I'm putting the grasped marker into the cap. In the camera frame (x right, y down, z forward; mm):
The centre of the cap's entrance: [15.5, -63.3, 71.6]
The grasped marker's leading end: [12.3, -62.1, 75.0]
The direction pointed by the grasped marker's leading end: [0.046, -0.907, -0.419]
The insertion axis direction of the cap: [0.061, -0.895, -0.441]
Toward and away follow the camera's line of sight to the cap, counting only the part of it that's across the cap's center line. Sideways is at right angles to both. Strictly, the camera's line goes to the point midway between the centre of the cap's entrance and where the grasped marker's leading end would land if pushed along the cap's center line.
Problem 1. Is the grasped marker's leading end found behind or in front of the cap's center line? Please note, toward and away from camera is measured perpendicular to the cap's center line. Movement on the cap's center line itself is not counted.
Behind

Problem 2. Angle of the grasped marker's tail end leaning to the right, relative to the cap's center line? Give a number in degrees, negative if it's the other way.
1

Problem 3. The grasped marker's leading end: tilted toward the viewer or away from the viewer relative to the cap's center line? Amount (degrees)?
1 degree away

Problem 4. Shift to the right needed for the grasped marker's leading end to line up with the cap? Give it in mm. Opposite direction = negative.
3.3
